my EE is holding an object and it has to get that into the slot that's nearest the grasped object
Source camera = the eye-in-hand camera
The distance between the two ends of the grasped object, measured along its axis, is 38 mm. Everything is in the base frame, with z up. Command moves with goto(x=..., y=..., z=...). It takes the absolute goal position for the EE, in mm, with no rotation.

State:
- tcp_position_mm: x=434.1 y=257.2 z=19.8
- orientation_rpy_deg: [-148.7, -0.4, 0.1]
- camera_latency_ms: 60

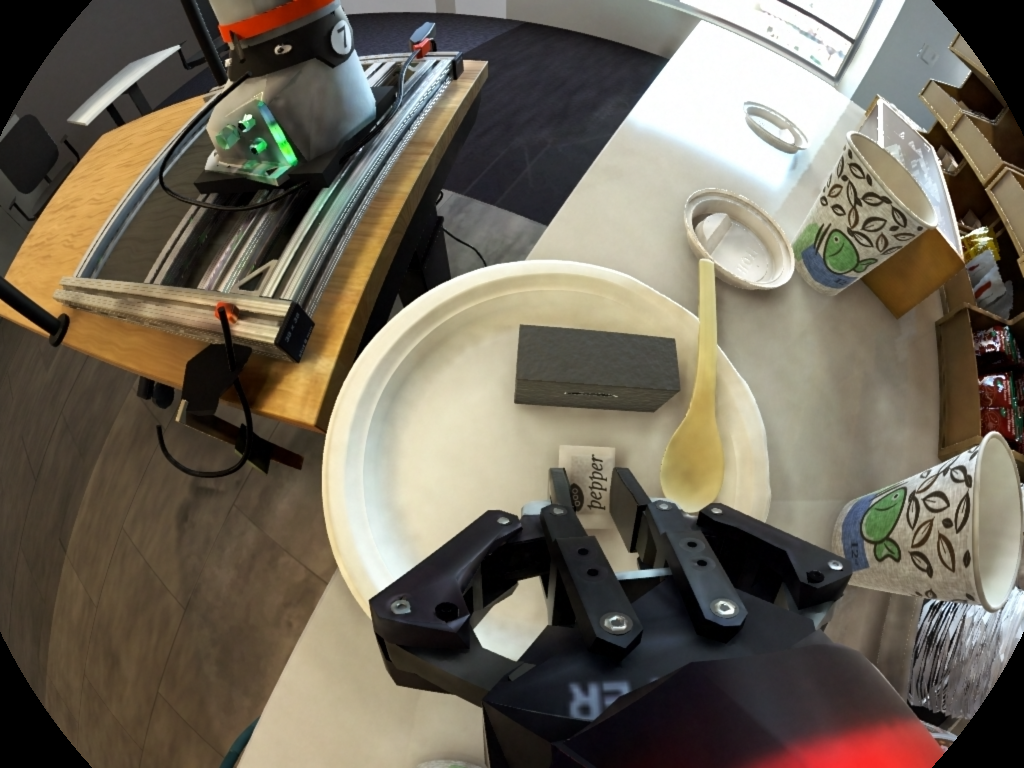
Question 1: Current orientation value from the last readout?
[-148.7, -0.4, 0.1]
